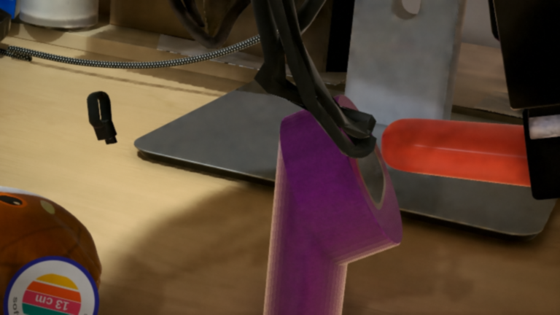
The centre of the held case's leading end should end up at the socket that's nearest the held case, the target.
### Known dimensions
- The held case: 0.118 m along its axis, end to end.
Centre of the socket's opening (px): (371,168)
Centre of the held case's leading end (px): (381,141)
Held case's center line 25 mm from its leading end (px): (440,147)
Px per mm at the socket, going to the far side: 0.5
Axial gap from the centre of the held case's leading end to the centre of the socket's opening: 4.3 mm
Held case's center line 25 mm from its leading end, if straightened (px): (436,120)
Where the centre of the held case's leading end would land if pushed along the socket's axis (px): (372,145)
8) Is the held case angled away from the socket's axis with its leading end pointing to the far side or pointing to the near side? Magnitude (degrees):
3° to the near side
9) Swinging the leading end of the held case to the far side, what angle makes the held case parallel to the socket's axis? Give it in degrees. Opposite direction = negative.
3
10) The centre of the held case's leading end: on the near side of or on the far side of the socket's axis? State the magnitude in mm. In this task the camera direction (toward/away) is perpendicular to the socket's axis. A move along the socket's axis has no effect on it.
21.0 mm to the far side
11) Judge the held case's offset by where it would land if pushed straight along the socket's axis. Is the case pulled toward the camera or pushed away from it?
pushed
